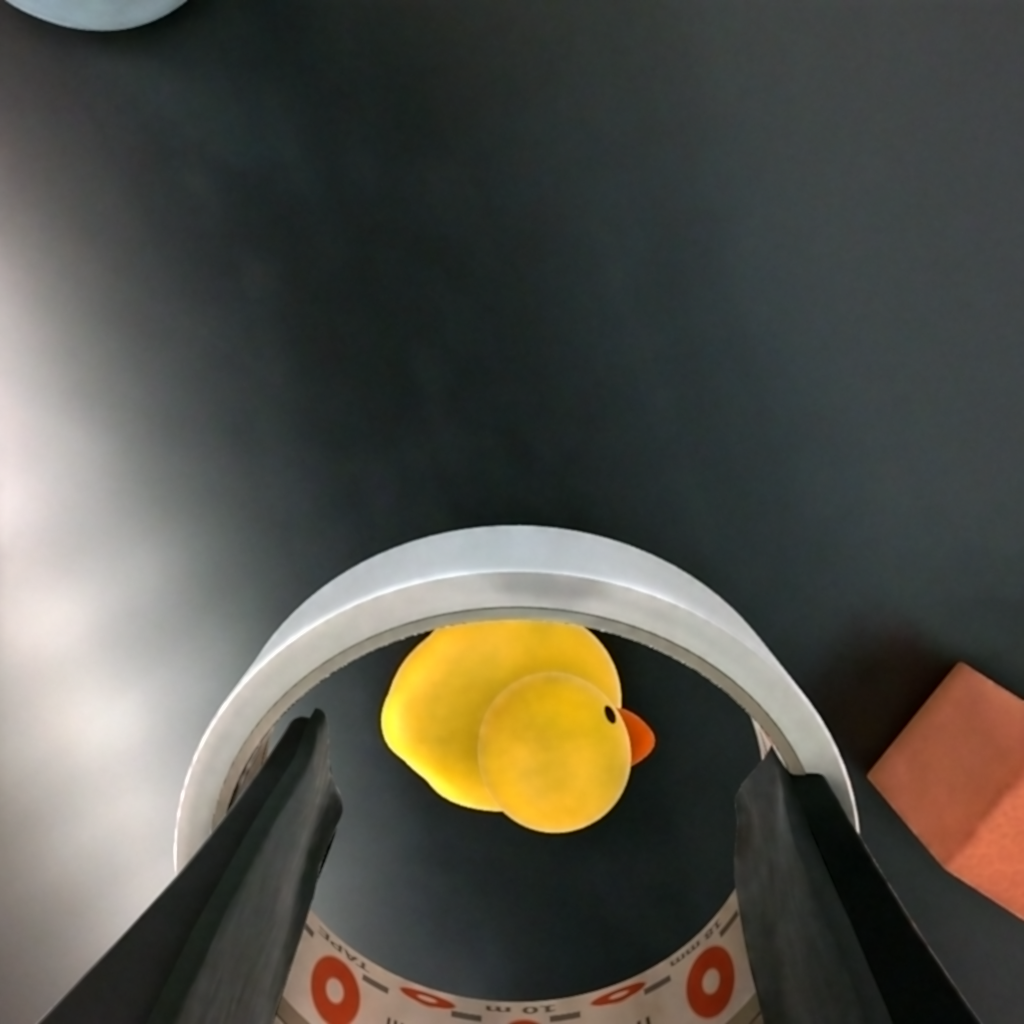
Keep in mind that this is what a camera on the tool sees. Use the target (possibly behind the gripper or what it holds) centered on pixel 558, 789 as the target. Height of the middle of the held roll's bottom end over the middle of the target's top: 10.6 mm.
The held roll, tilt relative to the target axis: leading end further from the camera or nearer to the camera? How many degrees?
5.1 degrees nearer

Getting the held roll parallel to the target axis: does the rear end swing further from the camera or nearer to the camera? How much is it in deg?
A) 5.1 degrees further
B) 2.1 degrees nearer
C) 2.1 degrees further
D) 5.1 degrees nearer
D

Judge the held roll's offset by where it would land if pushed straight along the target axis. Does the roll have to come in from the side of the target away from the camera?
No

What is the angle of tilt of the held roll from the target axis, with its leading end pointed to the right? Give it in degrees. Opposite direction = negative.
0.8
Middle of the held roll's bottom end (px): (516, 803)
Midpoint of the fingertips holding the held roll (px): (532, 776)
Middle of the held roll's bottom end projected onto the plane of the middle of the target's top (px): (515, 766)
